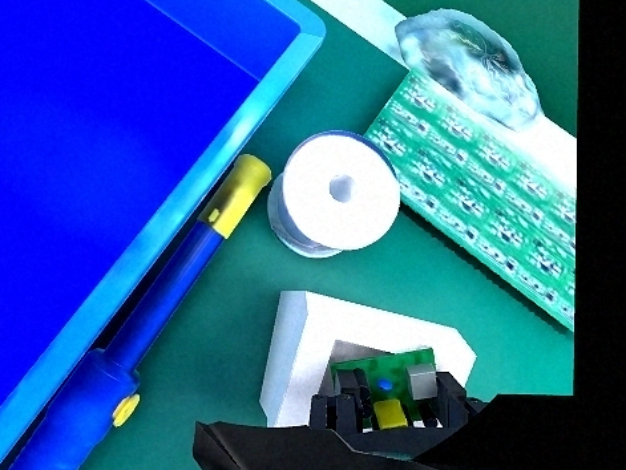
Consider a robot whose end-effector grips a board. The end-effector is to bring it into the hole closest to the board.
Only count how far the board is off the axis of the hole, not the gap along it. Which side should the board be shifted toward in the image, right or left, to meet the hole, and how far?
Left, 4.6 mm
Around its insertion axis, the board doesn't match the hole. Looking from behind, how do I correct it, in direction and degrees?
Clockwise by 25°
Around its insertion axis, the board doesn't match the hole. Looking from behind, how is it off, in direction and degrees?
Counter-clockwise by 25°
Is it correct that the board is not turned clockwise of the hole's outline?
Yes
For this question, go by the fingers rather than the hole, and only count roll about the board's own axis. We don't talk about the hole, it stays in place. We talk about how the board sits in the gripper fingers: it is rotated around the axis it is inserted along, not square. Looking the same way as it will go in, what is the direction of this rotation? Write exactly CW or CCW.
CCW
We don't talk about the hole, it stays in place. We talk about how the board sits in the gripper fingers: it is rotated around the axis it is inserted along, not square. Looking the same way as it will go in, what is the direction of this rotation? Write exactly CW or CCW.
CCW
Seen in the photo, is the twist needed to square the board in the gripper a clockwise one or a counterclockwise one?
It's a clockwise twist.
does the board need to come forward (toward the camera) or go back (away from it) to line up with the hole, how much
forward, 2.0 mm
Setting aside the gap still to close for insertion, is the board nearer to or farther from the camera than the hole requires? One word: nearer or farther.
farther
